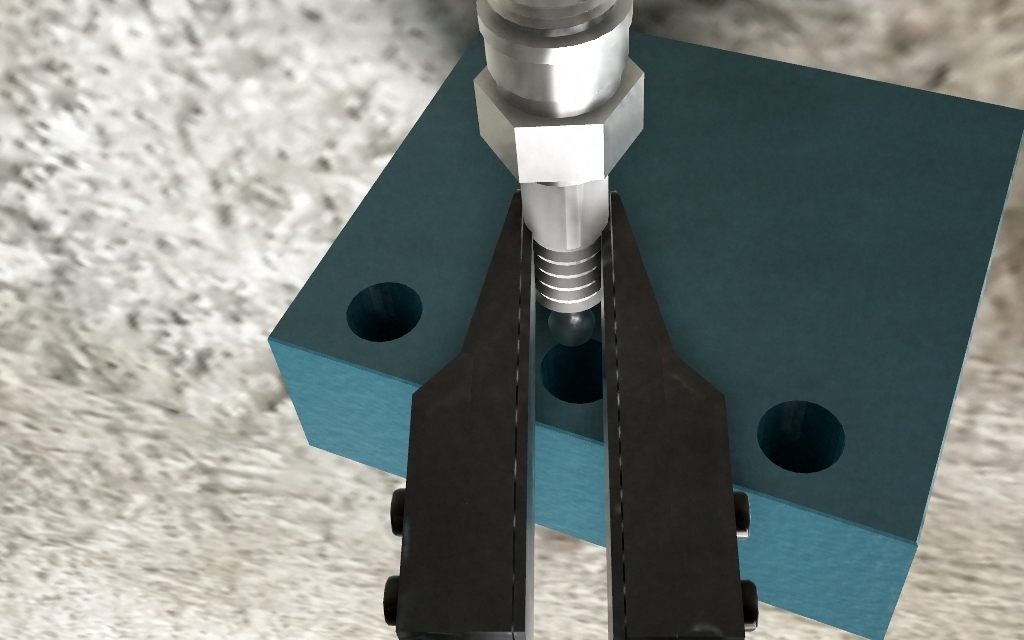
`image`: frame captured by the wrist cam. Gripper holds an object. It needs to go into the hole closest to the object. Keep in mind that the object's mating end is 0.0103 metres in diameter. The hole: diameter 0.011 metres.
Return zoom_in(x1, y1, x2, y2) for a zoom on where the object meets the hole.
zoom_in(340, 140, 720, 520)
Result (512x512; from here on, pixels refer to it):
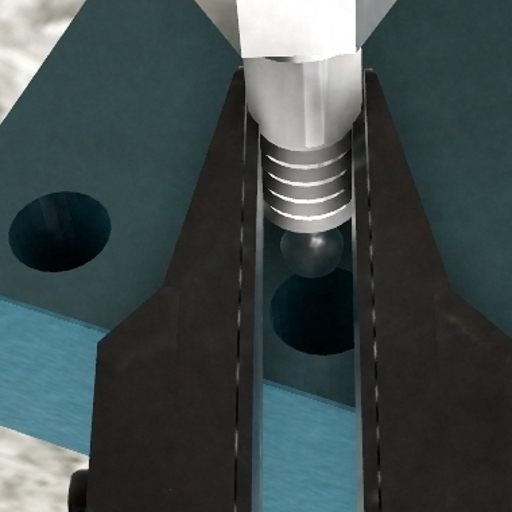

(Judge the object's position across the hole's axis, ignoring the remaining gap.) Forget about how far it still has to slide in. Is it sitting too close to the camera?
No

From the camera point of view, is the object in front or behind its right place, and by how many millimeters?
Behind, 4.8 mm

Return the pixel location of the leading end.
(312,256)

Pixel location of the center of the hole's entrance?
(324,310)

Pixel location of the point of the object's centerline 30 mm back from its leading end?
(301,40)

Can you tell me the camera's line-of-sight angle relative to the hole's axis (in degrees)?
36 degrees

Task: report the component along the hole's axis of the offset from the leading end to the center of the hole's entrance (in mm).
2.8 mm

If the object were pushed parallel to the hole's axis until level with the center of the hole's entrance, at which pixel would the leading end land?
(314,273)
